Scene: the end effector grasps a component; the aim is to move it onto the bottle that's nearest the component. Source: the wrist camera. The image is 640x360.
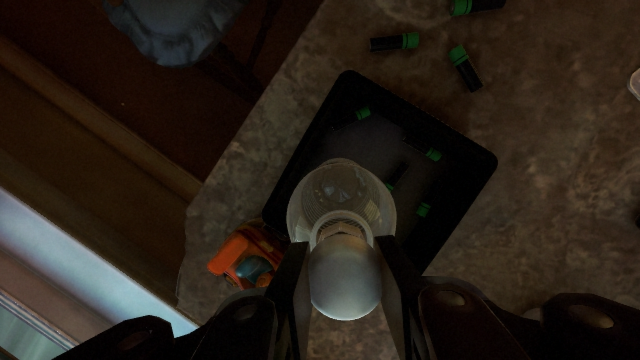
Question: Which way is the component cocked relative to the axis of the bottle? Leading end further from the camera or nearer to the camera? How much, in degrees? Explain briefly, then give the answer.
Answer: If it were straight, the component would be seen about 27° from end-on
It's seen about 26° from end-on
Its rear end leans 27 - 26 = 1° nearer to the camera, so its leading end points further from the camera
Answer: Further, 1 deg
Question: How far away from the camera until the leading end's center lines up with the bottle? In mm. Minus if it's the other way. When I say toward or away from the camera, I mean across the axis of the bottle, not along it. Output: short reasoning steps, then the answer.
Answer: Leading end at (343,269), bottle at (341,253)
Gap along the axis ≈ 6.9 mm
Pushed straight on, it lands at (342,261)
Its miss has a component of 7.2 px further from the camera
Scale that way ≈ 2.43 px/mm
Offset = 7.2 / 2.43 = 3.0 mm
Answer: -3.0
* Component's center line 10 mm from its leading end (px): (344,283)
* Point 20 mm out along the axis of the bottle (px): (342,280)
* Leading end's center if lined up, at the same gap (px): (342,261)
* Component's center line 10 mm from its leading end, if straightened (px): (343,284)
